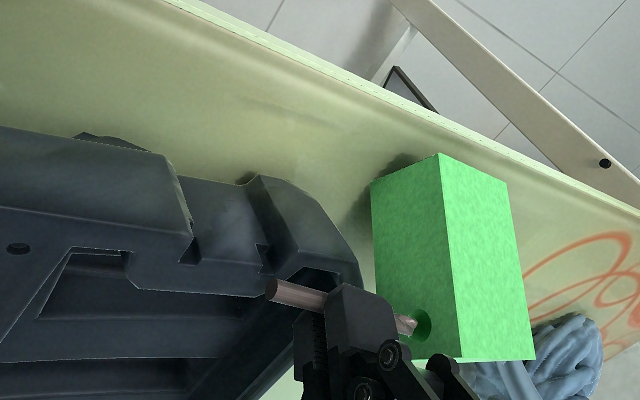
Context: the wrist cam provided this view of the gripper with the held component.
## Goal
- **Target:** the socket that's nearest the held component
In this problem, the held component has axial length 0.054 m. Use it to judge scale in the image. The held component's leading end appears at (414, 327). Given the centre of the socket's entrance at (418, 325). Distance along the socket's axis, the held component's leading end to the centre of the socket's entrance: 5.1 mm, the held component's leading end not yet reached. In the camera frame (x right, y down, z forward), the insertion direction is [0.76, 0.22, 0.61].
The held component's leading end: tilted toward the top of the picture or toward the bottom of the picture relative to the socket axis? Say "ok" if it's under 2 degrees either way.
down
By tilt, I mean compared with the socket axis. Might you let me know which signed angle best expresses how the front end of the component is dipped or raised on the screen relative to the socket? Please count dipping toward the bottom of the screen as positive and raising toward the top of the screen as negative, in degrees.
+7°
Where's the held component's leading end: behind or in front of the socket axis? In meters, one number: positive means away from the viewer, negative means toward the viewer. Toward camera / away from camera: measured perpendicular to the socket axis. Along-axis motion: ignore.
-0.003
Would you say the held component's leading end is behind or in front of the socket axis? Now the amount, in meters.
0.003 m in front
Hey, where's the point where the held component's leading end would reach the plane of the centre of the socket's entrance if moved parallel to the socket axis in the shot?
(425, 328)
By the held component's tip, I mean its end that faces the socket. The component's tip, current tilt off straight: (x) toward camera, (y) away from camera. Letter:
x
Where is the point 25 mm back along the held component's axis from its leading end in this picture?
(355, 311)
